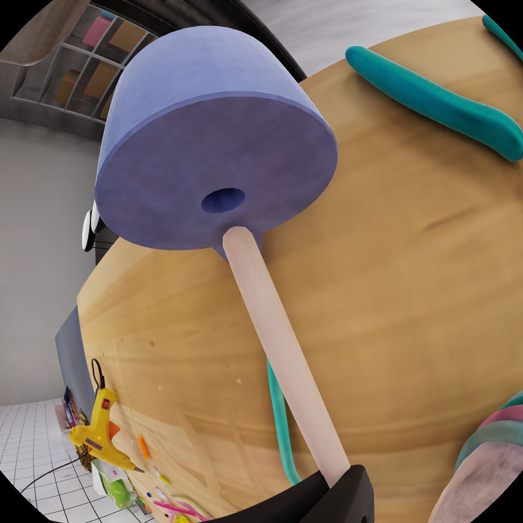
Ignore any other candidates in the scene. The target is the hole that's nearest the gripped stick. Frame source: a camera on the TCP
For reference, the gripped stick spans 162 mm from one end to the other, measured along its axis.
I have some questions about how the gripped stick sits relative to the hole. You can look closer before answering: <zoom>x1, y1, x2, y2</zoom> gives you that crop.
<zoom>130, 190, 330, 390</zoom>
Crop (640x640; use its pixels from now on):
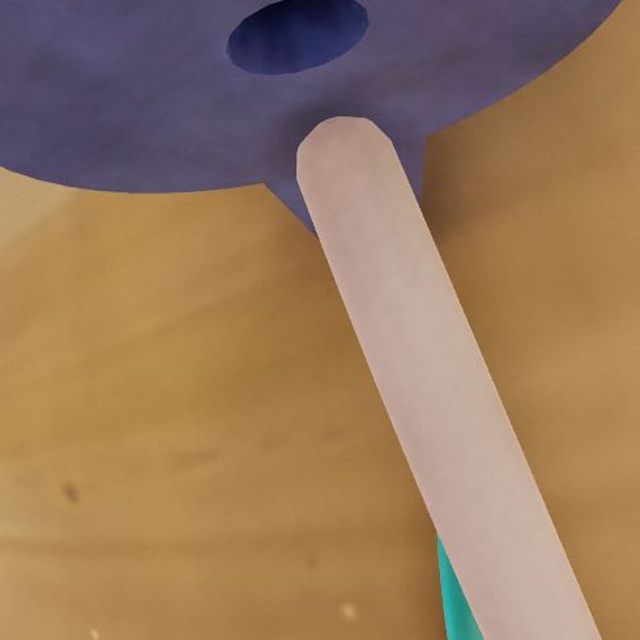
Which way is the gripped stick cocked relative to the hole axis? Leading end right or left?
left
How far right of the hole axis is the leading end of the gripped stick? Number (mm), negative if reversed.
0.6
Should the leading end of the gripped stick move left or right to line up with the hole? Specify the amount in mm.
left, 0.6 mm
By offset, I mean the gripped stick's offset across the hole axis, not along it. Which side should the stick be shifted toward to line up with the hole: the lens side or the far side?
the lens side
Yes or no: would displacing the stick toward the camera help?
Yes
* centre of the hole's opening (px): (298, 36)
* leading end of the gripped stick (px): (330, 125)
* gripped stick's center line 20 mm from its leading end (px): (431, 371)
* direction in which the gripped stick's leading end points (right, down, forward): [-0.39, -0.89, 0.23]
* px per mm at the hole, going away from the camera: 7.7
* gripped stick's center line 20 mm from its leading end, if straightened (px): (400, 382)
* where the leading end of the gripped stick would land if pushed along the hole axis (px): (321, 93)
